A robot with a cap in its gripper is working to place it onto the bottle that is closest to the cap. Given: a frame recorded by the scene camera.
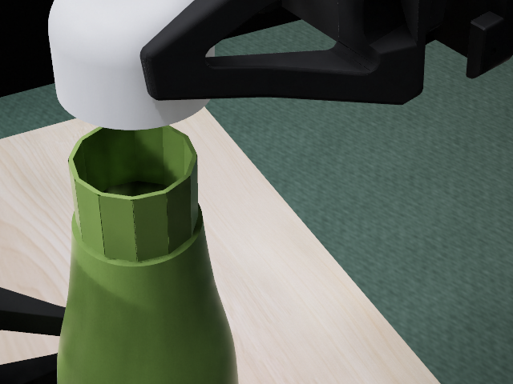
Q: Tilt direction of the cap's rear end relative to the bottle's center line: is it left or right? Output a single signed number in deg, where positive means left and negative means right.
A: 1

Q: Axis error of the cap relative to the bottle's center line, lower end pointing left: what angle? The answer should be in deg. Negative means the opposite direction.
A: -1
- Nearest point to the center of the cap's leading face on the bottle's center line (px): (128, 88)
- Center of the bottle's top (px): (133, 156)
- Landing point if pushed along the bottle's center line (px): (140, 154)
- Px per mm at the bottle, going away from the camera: 2.1
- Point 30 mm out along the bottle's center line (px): (127, 70)

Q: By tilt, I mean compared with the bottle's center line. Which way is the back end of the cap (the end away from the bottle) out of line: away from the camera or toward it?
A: Away from the camera

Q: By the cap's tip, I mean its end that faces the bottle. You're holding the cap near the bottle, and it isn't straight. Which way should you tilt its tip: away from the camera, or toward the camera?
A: away
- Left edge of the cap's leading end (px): (56, 90)
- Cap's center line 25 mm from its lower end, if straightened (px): (131, 5)
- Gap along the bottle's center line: 24.2 mm
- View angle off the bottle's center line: 51 degrees
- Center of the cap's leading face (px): (136, 85)
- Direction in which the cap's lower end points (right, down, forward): [-0.02, 0.78, 0.62]
